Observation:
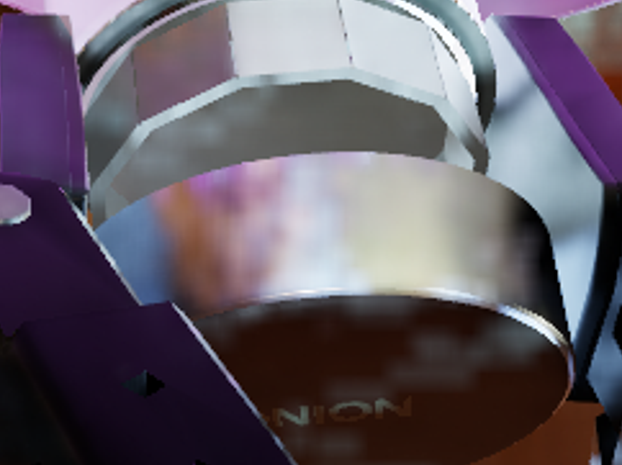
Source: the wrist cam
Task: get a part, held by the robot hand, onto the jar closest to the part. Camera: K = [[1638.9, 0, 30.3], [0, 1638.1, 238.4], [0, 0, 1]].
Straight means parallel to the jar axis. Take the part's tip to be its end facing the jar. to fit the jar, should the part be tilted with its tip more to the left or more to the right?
left

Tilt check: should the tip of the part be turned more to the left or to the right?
left

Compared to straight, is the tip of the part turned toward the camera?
Yes

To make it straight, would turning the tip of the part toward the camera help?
No

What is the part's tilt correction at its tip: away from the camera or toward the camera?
The tip needs 7° away from the camera.
